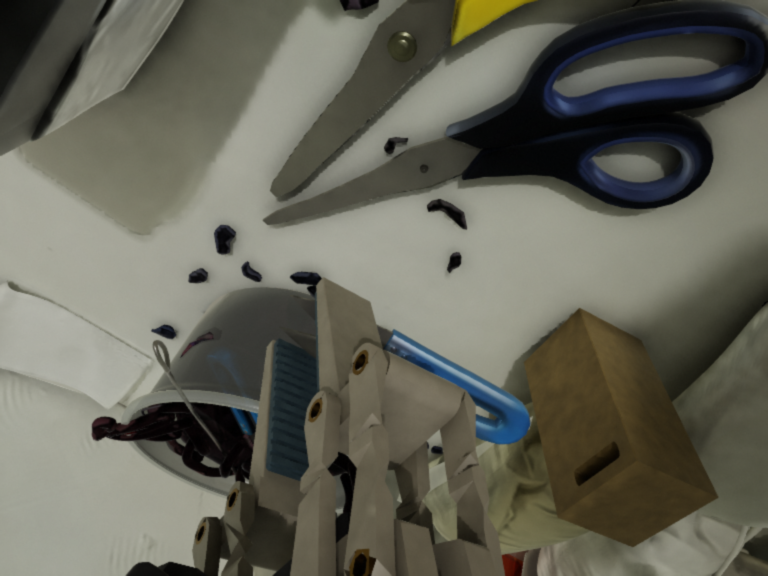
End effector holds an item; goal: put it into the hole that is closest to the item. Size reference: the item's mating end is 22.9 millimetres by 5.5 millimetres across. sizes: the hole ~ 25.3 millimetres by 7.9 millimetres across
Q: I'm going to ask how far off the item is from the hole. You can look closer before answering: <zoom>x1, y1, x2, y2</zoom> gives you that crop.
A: <zoom>410, 350, 630, 570</zoom>
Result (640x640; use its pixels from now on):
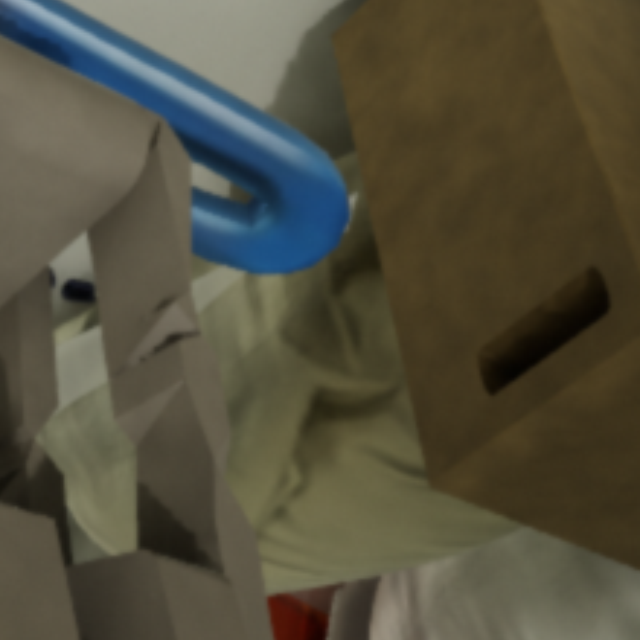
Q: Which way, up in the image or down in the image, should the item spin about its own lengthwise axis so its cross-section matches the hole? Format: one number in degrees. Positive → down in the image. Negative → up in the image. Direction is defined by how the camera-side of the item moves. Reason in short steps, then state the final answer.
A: Across its leading end, its midline runs from [310, 264] to [357, 212]
Matched to the hole, that would run from [309, 259] to [358, 218]
So it's rolled about 11° up in the image
So: 11
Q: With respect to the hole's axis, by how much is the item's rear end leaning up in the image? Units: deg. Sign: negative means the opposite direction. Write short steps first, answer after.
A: Leading end at [333, 239]
20 mm back along its center line: [215, 177]
If it were straight, that would be at [213, 186]
The difference has a component of 9.4 px up in the image
At about 7.49 px/mm, that's 9.4 / 7.49 = 1.3 mm
Its rear end leans asin(1.3 / 20) = 4° that way, so its leading end points down in the image
So: 4
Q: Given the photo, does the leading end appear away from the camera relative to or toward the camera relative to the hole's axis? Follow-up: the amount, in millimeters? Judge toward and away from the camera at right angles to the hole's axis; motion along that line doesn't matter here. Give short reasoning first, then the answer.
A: Leading end at [333, 239], hole at [541, 331]
Gap along the axis ≈ 34.5 mm
Pushed straight in, it lands at [528, 323]
Its miss has a component of 15.0 px away from the camera
Scale that way ≈ 5.05 px/mm
Offset = 15.0 / 5.05 = 3.0 mm
So: 3.0 mm away
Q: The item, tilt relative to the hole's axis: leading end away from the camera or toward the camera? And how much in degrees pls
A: 2° toward
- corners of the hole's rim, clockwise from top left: [474, 352], [597, 261], [614, 308], [487, 399]
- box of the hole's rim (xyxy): [474, 261, 614, 399]
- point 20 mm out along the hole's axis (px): [429, 282]
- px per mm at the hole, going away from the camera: 5.1
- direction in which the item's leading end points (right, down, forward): [0.85, 0.47, 0.21]
